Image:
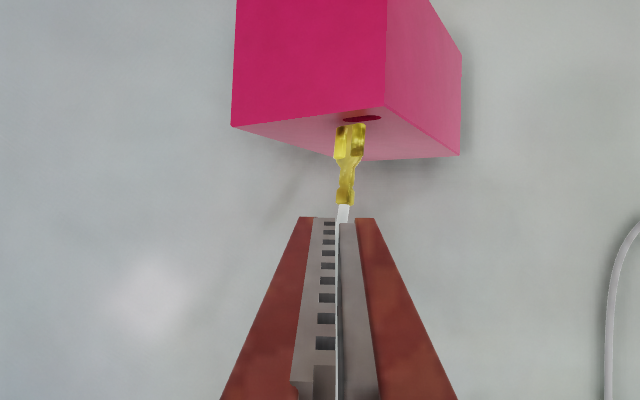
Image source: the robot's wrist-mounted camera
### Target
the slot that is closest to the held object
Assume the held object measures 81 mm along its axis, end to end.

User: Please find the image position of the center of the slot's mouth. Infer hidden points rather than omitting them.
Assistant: (361, 118)

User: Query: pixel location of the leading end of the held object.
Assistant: (350, 124)

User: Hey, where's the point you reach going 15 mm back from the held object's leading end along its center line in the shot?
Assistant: (347, 189)

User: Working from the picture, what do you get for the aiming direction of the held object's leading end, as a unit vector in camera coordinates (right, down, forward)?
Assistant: [0.06, -0.97, 0.24]

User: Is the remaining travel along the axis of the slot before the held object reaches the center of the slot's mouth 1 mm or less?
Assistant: yes

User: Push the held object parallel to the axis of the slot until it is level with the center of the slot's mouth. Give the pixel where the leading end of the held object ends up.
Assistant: (350, 122)

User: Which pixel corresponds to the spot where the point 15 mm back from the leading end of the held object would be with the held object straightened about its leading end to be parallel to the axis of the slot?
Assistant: (348, 191)

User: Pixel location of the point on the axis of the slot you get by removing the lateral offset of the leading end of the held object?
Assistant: (361, 120)

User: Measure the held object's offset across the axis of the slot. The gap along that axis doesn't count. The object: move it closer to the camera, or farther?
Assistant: Closer

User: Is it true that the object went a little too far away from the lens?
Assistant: Yes

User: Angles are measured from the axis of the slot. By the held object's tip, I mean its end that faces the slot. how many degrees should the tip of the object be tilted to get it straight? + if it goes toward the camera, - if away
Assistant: +11°

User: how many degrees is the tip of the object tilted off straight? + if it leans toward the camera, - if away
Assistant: -11°
